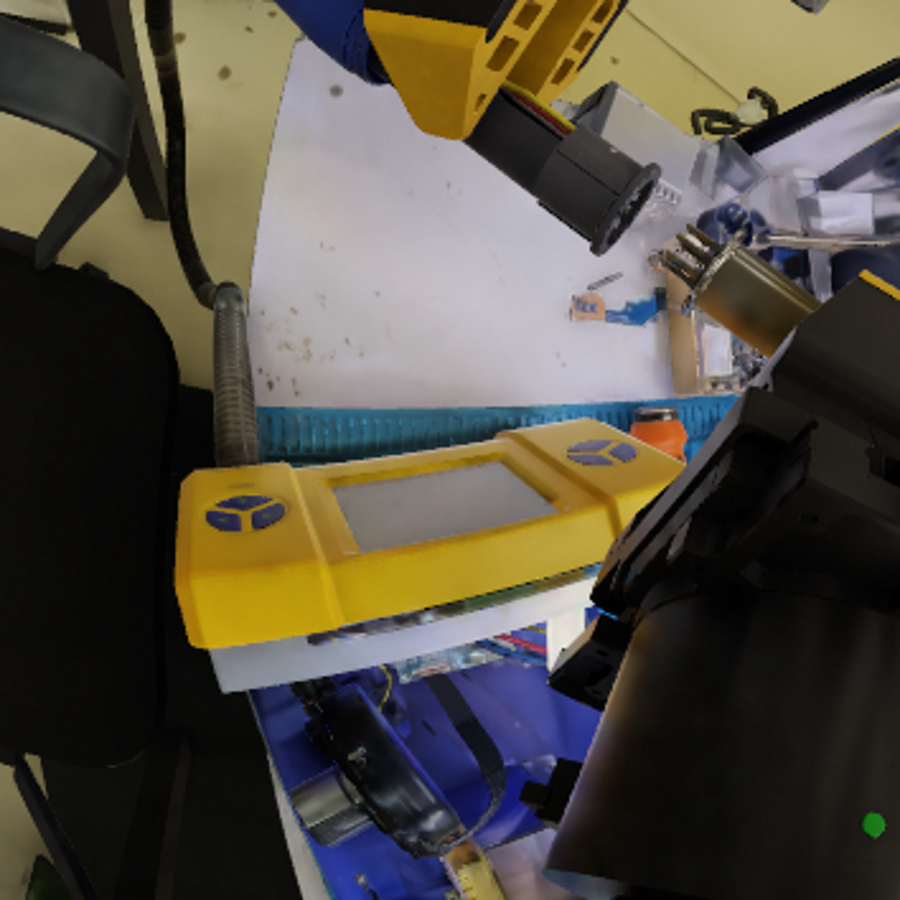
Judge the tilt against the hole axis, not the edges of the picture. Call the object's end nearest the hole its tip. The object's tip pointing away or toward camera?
away
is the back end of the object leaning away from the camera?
no
